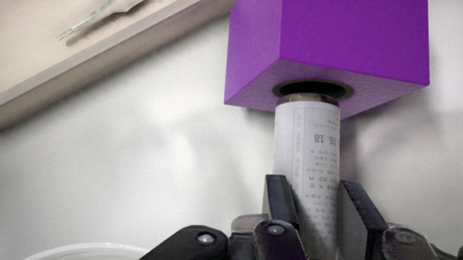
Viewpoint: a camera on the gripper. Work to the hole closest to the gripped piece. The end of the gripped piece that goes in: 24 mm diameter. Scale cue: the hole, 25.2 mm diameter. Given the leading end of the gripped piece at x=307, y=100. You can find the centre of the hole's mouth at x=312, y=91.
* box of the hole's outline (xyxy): [279, 81, 346, 101]
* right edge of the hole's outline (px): x=346, y=92
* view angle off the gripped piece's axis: 73°
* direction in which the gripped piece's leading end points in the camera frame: [0.06, -0.97, 0.23]
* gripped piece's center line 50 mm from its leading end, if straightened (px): x=303, y=234
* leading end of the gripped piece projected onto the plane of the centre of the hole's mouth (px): x=307, y=91
